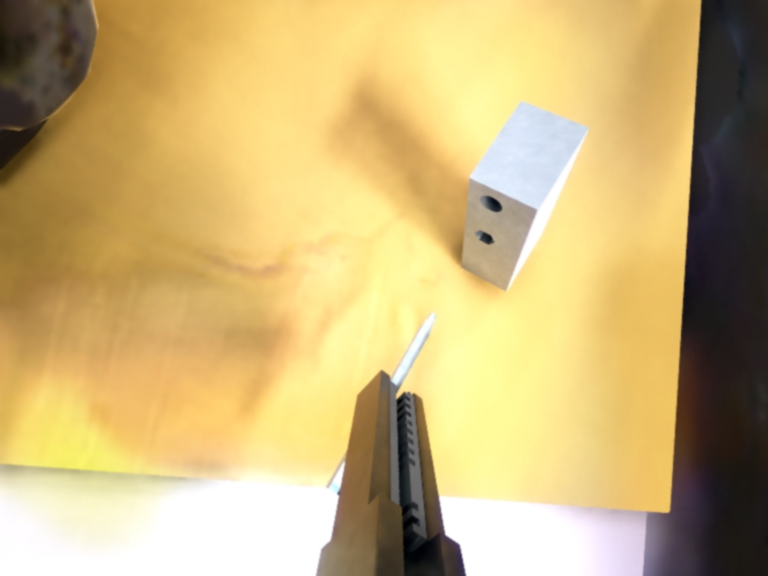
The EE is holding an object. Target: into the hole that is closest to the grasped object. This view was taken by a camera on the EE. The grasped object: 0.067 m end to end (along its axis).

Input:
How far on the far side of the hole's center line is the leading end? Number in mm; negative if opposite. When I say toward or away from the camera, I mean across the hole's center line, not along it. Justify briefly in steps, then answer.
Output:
Leading end at (433, 314), hole at (484, 237)
Gap along the axis ≈ 32.7 mm
Pushed straight in, it lands at (478, 243)
Its miss has a component of 8.5 px farther from the camera
Scale that way ≈ 1.15 px/mm
Offset = 8.5 / 1.15 = 7.4 mm
Final answer: 7.4
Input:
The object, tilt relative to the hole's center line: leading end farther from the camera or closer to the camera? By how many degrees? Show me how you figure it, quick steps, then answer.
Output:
If it were straight, the object would be seen about 76° from end-on
It's seen about 66° from end-on
Its rear end leans 76 - 66 = 10° closer to the camera, so its leading end points farther from the camera
Final answer: farther, 10 degrees
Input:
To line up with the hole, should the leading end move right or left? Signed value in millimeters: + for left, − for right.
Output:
-0.5
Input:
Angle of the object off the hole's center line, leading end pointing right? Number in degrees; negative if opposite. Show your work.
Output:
Leading end at (433, 314)
50 mm back along its center line: (362, 440)
If it were straight, that would be at (355, 436)
The difference has a component of 8.5 px right
At about 3.1 px/mm, that's 8.5 / 3.1 = 2.7 mm
Its rear end leans asin(2.7 / 50) = 3° that way, so its leading end points left
Final answer: -3
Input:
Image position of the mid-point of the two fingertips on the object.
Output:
(389, 398)
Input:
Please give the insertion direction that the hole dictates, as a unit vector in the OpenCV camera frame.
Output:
[0.55, -0.80, 0.22]
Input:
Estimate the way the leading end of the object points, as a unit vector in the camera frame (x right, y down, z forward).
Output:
[0.49, -0.77, 0.41]
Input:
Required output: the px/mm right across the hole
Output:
2.8
